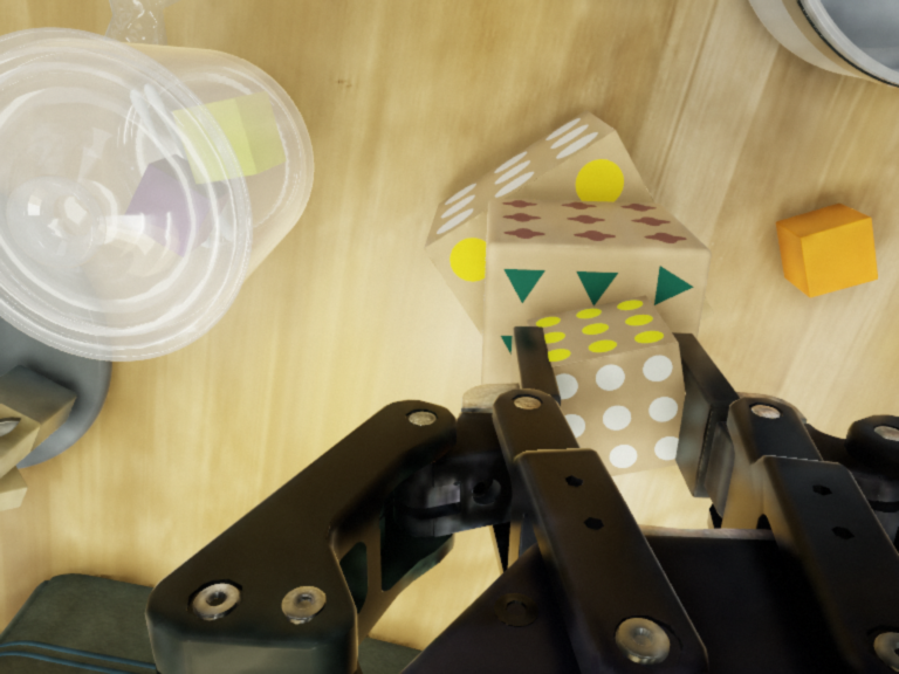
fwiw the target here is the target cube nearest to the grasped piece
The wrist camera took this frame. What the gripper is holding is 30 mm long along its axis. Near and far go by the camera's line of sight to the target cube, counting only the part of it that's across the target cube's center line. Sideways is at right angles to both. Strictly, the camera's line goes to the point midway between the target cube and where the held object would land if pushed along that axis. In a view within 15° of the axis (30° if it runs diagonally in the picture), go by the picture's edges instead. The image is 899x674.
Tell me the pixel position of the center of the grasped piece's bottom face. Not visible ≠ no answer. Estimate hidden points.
[594, 360]

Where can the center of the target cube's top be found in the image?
[589, 349]

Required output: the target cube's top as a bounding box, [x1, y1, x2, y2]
[480, 243, 714, 445]

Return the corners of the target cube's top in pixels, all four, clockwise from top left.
[488, 243], [714, 250], [680, 445], [480, 435]

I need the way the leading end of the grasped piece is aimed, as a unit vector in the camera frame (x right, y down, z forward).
[0.04, -0.38, 0.92]

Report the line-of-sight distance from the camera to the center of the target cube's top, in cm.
17.9 cm

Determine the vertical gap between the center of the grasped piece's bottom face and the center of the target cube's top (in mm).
1.9 mm

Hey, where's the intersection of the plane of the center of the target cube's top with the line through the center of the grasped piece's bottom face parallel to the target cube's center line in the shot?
[593, 357]

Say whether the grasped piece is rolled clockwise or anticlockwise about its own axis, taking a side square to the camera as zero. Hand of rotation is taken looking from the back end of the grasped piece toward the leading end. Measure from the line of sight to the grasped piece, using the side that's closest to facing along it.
clockwise

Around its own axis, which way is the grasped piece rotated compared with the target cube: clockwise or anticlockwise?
anticlockwise

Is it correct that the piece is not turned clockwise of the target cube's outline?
Yes

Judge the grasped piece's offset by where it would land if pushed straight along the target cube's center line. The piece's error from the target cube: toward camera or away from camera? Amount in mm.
Away from camera, 2.5 mm.

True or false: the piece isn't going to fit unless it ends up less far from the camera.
True

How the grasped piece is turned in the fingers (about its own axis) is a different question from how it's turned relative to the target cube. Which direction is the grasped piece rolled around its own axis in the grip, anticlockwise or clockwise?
anticlockwise

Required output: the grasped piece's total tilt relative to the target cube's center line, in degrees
1 degree
